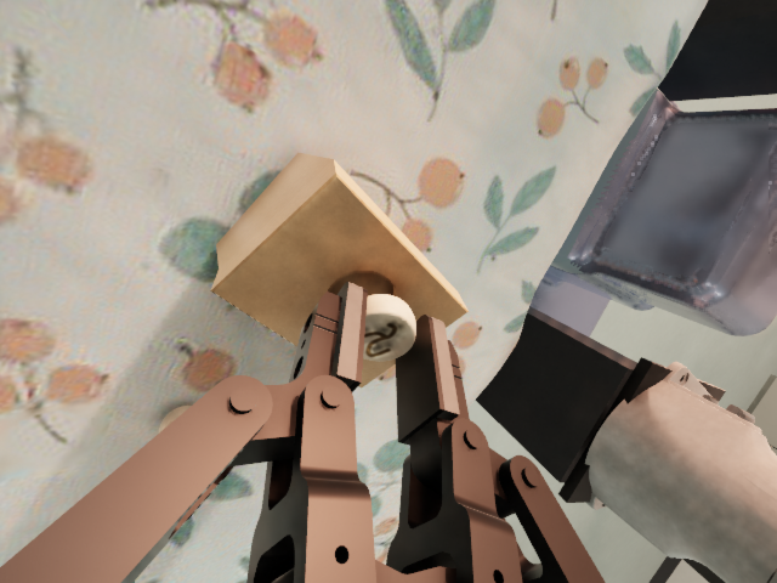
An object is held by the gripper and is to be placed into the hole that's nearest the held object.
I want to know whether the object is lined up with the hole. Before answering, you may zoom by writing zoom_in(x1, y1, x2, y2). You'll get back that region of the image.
zoom_in(290, 220, 460, 390)
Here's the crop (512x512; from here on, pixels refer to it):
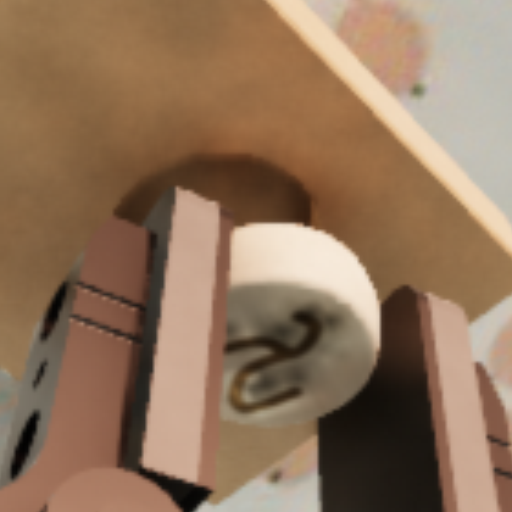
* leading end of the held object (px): x=271, y=297
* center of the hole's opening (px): x=214, y=243
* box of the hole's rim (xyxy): [105, 151, 320, 326]
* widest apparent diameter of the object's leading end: 200 px
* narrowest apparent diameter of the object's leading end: 151 px
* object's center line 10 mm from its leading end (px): x=273, y=357
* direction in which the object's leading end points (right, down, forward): [-0.05, -0.60, 0.80]
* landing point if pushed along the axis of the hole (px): x=256, y=236
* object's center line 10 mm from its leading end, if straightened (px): x=284, y=355

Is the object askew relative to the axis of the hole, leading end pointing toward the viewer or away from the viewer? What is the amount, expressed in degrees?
toward, 0.8 degrees

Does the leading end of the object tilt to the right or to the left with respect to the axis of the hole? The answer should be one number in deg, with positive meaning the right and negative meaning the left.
7.0

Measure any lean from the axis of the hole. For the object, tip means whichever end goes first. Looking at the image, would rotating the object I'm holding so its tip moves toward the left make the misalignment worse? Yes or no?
No
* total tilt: 7.0 degrees
